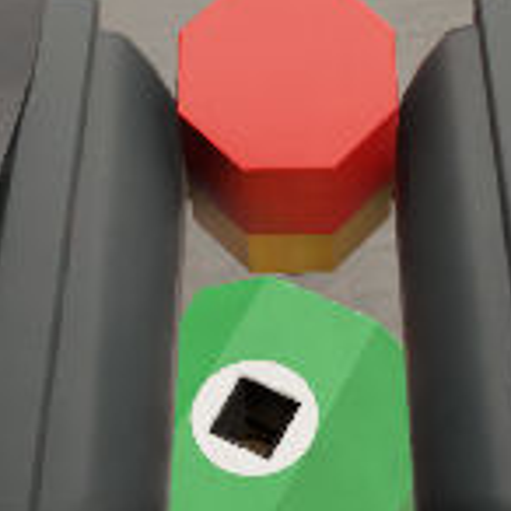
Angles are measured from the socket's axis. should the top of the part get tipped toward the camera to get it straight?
no
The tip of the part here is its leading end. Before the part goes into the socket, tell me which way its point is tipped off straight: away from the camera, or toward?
Away
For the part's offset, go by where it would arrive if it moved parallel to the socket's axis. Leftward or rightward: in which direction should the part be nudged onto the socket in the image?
Leftward
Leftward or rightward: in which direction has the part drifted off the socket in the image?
Rightward
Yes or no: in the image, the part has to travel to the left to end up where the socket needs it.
Yes
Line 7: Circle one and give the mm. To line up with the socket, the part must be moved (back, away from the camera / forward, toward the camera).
Back, away from the camera, 0.8 mm
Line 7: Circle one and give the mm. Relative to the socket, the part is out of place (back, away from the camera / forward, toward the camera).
Forward, toward the camera, 0.8 mm
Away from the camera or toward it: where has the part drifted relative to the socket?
Toward it
